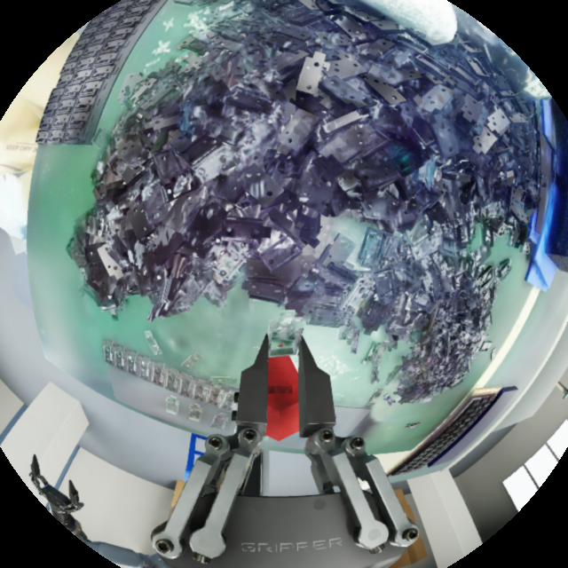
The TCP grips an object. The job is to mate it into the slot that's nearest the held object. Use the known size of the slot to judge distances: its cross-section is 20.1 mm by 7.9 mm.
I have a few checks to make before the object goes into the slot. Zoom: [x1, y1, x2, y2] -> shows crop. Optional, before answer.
[200, 270, 350, 420]
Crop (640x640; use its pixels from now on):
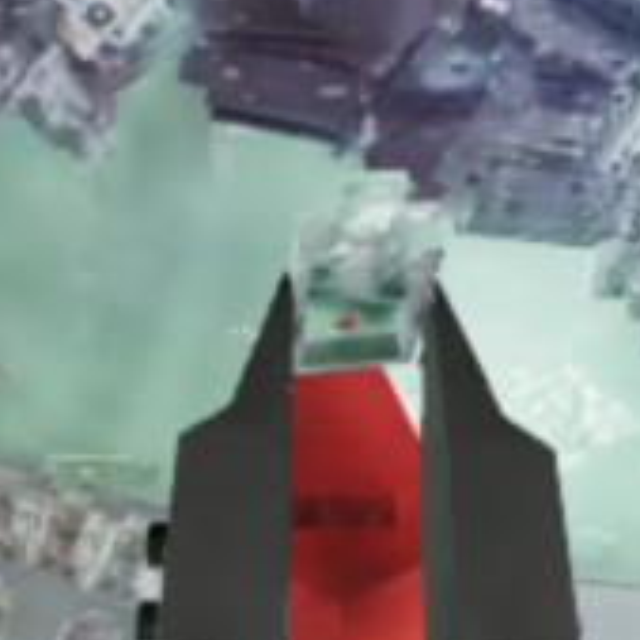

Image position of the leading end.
[347, 351]

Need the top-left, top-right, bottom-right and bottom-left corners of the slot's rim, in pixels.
[278, 494], [395, 493], [399, 527], [276, 527]

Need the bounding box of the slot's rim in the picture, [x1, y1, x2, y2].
[276, 493, 399, 527]

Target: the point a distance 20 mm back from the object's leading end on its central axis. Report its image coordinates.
[361, 276]

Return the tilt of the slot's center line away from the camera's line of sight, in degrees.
43

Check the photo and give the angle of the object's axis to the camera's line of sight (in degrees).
31

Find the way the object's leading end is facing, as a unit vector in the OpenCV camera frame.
[-0.11, 0.74, 0.67]

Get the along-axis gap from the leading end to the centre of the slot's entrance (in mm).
32.6

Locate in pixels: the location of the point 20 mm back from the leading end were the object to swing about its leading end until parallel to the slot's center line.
[350, 239]

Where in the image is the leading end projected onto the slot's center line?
[340, 363]

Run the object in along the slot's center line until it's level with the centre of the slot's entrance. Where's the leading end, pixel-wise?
[343, 498]

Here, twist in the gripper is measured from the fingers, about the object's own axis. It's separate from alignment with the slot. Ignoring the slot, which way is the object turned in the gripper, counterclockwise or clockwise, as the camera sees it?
It's turned counterclockwise in the gripper.

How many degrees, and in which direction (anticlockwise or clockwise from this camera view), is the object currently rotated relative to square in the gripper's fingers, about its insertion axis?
10°, anticlockwise

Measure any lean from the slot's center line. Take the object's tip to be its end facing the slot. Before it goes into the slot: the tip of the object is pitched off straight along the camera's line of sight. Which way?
Away from the lens

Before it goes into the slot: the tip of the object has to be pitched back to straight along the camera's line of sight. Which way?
Toward the lens

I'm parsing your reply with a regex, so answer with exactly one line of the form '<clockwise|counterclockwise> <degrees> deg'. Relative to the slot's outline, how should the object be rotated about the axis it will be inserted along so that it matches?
clockwise 9 deg

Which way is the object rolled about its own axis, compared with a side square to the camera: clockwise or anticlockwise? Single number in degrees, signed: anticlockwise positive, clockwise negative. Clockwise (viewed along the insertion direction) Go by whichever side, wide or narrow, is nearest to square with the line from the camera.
18

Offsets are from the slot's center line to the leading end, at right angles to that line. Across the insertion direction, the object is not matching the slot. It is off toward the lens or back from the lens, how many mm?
Back from the lens, 3.1 mm.

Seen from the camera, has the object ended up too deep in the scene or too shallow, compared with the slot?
Too deep

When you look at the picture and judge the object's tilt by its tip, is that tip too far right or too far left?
The tip is too far left.
